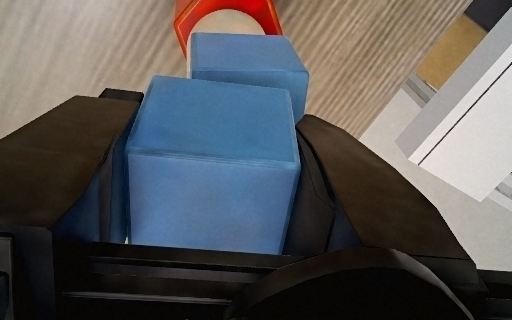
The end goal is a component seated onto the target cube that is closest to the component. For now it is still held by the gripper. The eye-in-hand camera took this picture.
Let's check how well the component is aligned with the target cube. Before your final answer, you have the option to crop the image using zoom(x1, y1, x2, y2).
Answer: zoom(30, 0, 320, 290)
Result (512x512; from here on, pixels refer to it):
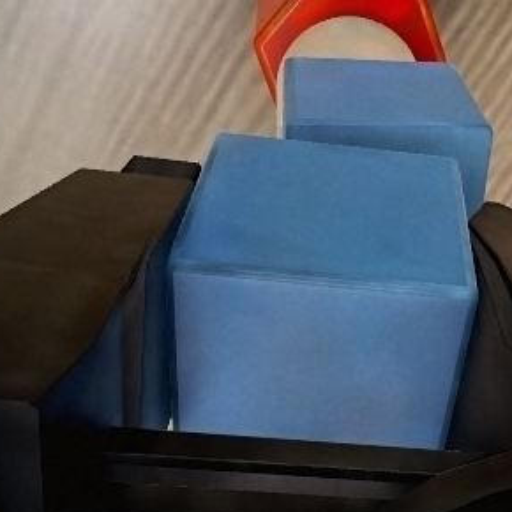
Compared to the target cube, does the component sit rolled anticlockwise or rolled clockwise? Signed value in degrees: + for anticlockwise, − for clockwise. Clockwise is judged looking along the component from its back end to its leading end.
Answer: -3
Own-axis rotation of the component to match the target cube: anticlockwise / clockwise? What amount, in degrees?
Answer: 3° anticlockwise
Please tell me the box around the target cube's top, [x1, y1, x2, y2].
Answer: [281, 119, 497, 309]
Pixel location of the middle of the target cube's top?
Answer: x=384, y=222
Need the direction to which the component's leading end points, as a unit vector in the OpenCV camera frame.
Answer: [-0.01, -0.57, 0.82]
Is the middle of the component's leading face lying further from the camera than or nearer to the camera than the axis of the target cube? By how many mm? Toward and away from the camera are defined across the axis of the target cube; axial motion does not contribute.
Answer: 2.3 mm nearer
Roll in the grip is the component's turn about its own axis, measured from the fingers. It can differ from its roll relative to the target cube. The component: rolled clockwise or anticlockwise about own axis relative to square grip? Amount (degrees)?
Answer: 1° anticlockwise
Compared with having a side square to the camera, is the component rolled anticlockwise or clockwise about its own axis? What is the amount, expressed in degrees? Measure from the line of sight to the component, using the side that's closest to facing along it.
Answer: 0°
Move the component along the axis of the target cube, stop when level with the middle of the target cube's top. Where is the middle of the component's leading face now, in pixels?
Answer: x=325, y=217
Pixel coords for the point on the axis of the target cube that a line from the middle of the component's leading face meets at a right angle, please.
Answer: x=391, y=250
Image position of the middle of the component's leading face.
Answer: x=328, y=246
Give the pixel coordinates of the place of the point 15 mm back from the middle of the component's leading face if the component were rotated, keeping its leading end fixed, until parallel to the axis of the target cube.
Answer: x=335, y=308
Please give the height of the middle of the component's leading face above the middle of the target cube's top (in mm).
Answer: 8.3
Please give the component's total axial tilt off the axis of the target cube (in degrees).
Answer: 7
